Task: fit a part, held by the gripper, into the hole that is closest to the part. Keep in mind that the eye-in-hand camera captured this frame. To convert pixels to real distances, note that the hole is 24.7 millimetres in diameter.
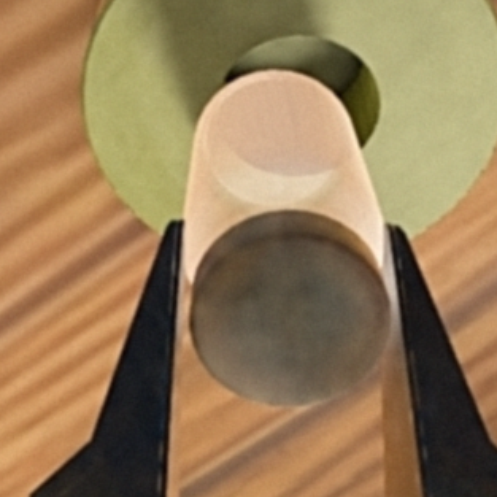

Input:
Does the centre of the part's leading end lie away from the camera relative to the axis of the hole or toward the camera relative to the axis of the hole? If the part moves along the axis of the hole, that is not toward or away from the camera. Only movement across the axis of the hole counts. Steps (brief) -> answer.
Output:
Leading end at [274, 143], hole at [298, 109]
Gap along the axis ≈ 5.6 mm
Pushed straight in, it lands at [272, 122]
Its miss has a component of 10.7 px away from the camera
Scale that way ≈ 5.63 px/mm
Offset = 10.7 / 5.63 = 1.9 mm
Final answer: away
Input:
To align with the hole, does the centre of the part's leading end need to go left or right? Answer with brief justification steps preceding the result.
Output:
Leading end at [274, 143], hole at [298, 109]
Gap along the axis ≈ 5.6 mm
Pushed straight in, it lands at [272, 122]
Its miss has a component of 27.0 px left
Scale that way ≈ 6.65 px/mm
Offset = 27.0 / 6.65 = 4.1 mm
Final answer: right
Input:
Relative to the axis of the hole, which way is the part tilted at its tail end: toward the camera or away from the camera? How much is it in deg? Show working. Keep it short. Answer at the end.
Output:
If it were straight, the part would be seen about 34° from end-on
It's seen about 20° from end-on
Its tail end leans 34 - 20 = 14° toward the camera, so its leading end points away from the camera
Final answer: toward, 14°
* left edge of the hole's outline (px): [216, 117]
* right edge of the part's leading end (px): [352, 135]
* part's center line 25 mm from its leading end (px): [280, 213]
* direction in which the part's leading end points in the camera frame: [-0.09, -0.35, 0.93]
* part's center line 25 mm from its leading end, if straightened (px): [282, 254]
